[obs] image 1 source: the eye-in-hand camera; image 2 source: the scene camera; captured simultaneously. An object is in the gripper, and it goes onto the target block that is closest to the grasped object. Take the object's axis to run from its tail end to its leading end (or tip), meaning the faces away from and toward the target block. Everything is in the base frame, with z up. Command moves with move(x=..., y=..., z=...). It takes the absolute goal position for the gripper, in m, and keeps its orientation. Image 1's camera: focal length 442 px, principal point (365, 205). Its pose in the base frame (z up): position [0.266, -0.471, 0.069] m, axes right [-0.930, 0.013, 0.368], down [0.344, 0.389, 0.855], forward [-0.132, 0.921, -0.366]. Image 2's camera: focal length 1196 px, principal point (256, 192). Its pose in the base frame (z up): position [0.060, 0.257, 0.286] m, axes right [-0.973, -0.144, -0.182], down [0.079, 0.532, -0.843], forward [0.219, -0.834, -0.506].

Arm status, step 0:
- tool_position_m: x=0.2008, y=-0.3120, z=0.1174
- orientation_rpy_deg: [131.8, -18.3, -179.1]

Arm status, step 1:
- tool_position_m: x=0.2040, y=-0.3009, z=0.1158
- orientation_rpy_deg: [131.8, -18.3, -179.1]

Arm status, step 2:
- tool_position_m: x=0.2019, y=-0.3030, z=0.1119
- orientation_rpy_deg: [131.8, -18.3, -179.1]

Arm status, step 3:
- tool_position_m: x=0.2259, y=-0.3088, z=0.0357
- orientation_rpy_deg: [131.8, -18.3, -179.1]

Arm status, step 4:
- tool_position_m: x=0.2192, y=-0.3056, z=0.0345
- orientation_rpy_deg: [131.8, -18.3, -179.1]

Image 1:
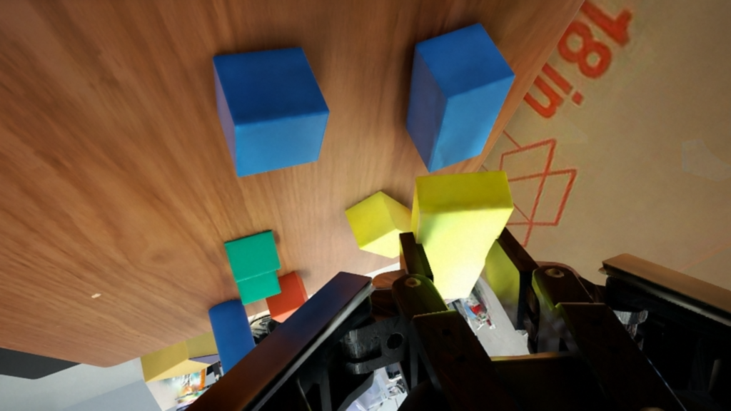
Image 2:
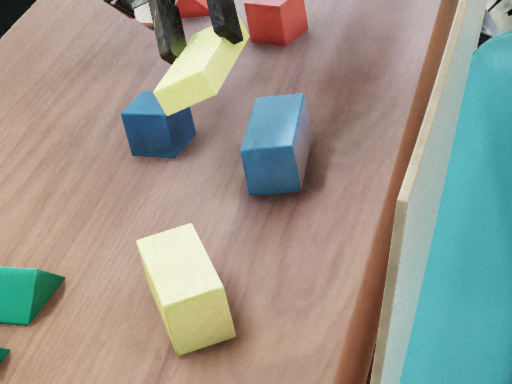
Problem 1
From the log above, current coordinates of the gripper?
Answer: x=0.2192, y=-0.3056, z=0.0345
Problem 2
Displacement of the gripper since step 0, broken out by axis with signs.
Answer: x=0.0184, y=0.0064, z=-0.0829
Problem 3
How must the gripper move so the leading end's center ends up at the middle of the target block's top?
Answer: move(x=0.1933, y=-0.3152, z=-0.0011)
